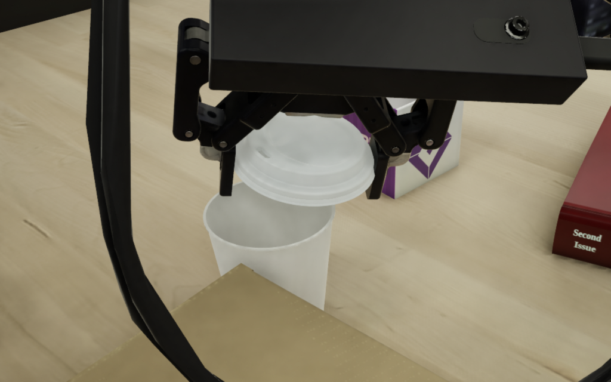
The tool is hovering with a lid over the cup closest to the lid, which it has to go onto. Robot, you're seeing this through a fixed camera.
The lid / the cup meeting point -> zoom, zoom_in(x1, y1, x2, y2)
zoom_in(50, 20, 380, 350)
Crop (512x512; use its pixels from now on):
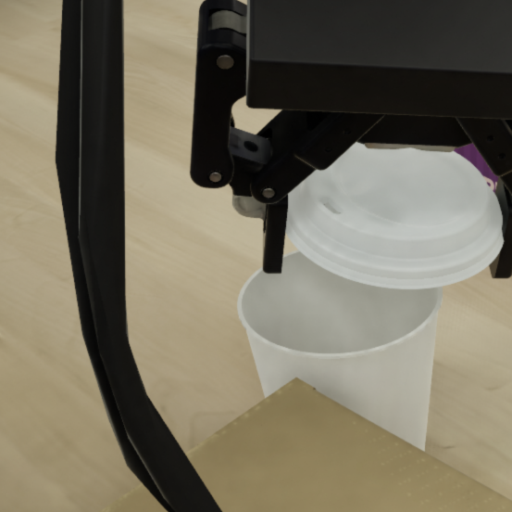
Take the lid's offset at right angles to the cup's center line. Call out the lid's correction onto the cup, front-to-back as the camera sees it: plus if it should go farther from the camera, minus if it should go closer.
-12.1 mm
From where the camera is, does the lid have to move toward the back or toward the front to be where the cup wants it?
front
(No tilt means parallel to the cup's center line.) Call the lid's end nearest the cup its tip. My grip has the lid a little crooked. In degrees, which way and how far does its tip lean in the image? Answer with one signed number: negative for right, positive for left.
9°
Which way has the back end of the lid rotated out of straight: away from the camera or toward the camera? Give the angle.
Toward the camera, 6°
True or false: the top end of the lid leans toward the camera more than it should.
True
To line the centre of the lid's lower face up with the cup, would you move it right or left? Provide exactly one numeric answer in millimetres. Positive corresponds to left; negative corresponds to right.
21.7
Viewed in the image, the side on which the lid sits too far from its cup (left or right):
Right
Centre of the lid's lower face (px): [393, 217]
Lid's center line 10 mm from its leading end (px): [396, 195]
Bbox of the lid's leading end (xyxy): [280, 156, 504, 289]
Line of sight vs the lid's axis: 55°
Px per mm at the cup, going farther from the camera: 1.5
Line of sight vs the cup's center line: 56°
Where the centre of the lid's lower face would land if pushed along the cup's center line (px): [396, 273]
